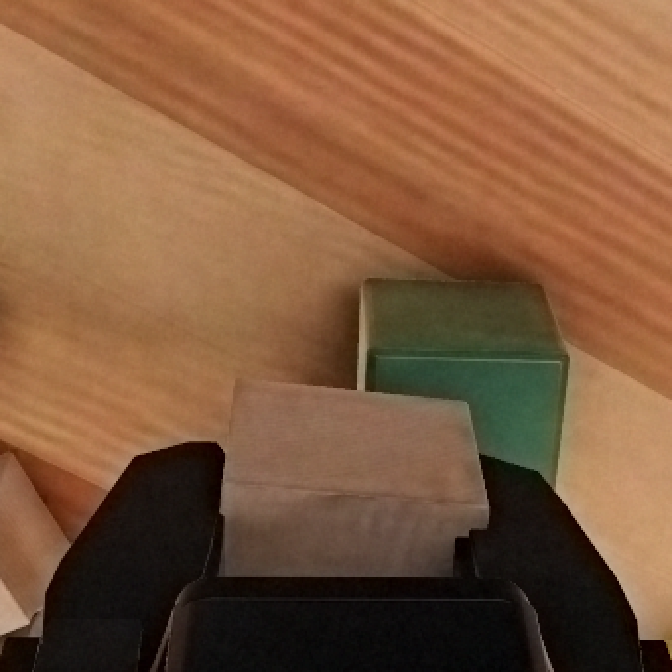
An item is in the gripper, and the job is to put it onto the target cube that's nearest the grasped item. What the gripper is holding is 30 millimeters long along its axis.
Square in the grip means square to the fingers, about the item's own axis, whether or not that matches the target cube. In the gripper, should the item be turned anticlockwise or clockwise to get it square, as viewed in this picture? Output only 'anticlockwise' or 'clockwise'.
anticlockwise
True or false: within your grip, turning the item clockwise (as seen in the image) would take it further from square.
True
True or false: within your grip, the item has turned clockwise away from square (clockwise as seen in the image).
True
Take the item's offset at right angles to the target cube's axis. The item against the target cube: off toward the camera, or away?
toward the camera
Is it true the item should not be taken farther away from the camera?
No
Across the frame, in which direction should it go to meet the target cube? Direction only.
right
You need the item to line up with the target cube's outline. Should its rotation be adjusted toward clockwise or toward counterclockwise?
It should be adjusted toward counterclockwise.
